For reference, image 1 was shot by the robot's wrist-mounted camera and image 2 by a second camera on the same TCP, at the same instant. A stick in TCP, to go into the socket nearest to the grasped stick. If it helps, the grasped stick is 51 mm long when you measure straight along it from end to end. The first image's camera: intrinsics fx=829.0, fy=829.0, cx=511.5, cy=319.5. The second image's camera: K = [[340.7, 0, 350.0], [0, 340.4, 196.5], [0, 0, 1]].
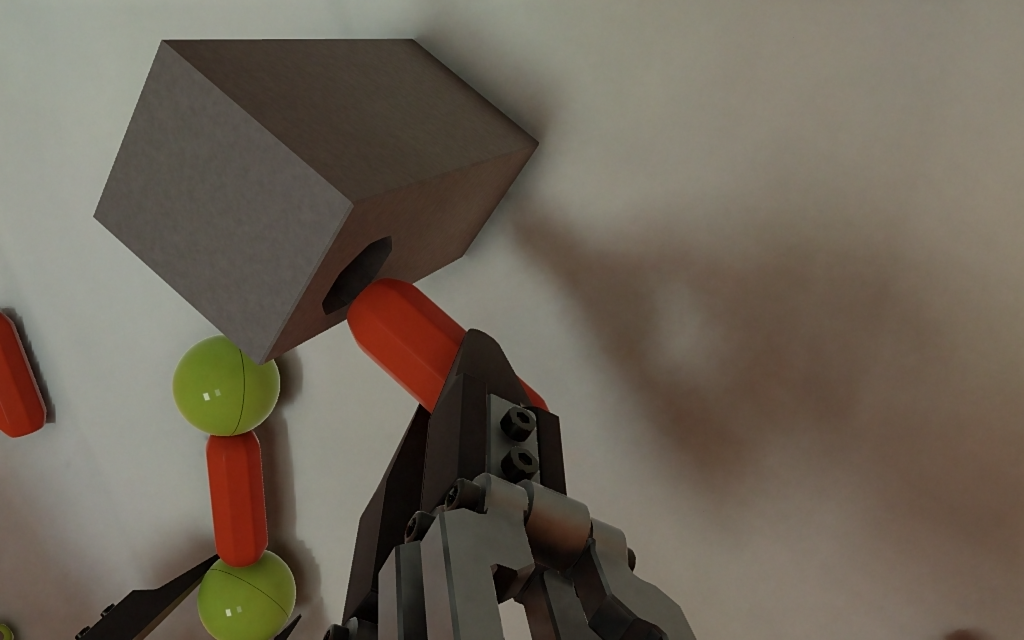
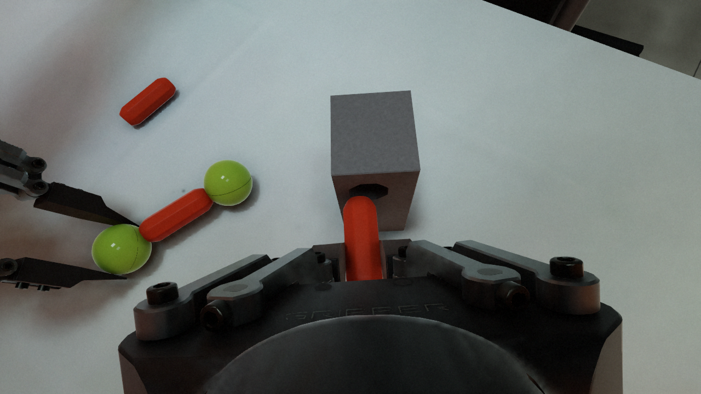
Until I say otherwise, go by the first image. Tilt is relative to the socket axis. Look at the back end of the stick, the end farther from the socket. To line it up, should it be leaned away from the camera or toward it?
Away
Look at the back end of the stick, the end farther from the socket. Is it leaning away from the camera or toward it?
Toward it
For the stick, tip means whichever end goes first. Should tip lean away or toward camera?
toward
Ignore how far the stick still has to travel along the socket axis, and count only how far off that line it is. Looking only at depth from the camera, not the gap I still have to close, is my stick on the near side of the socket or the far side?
It's on the far side.
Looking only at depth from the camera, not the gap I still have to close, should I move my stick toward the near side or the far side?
Toward the near side.
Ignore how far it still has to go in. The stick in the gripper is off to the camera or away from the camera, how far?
Away from the camera, 5.9 mm.
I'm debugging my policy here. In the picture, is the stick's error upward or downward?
Downward
